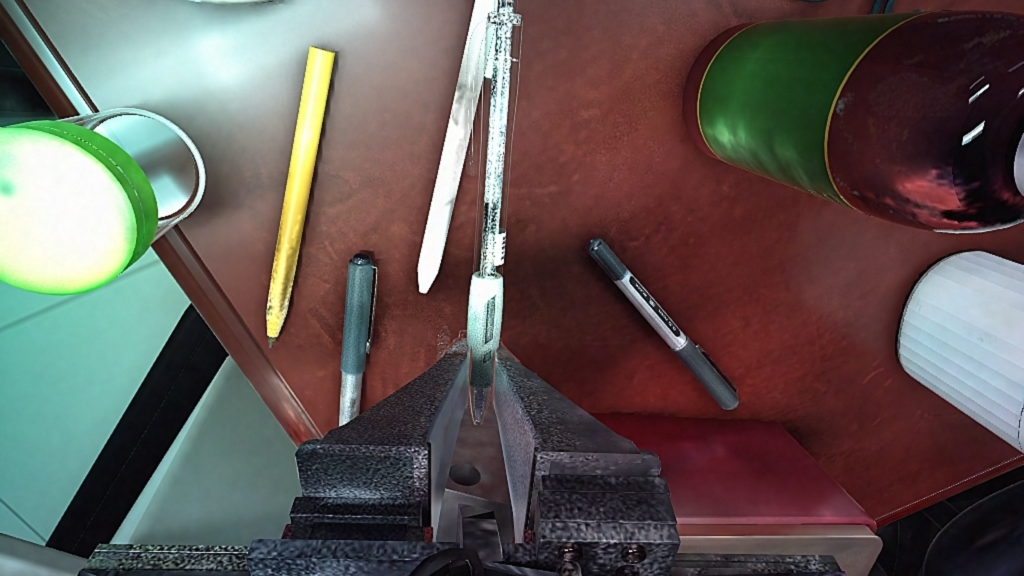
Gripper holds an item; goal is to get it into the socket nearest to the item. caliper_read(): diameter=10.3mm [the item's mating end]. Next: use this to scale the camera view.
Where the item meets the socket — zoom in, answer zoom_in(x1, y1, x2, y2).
zoom_in(390, 310, 620, 540)
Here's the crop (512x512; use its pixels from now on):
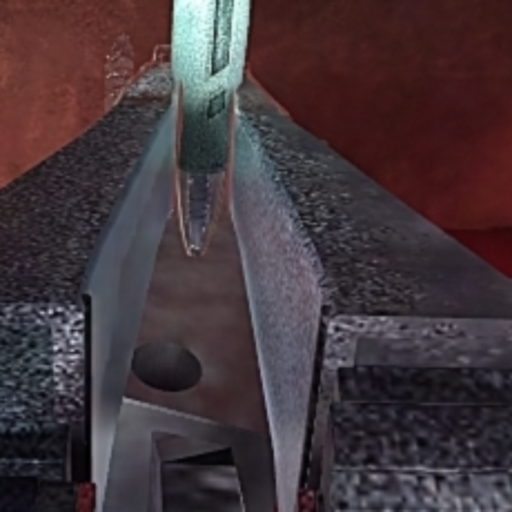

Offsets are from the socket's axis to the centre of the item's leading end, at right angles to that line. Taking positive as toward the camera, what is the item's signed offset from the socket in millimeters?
-2.6 mm

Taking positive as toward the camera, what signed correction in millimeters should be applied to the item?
+2.6 mm

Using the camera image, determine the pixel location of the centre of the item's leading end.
x=195, y=253

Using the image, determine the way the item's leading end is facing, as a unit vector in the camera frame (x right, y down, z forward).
[-0.08, 0.94, 0.34]

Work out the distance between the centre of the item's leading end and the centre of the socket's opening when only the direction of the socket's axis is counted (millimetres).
20.5 mm

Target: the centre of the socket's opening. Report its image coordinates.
x=166, y=366

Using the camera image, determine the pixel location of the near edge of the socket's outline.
x=160, y=390

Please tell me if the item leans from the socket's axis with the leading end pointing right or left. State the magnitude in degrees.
right, 9°

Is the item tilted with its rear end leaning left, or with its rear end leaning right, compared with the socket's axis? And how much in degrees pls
left, 9°

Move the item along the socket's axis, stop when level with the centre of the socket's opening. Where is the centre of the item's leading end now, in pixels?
x=169, y=356

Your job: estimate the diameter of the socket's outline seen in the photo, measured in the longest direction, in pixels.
74 px

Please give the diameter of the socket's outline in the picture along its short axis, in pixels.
48 px

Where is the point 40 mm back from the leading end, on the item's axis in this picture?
x=210, y=23

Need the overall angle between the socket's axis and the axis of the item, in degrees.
9°
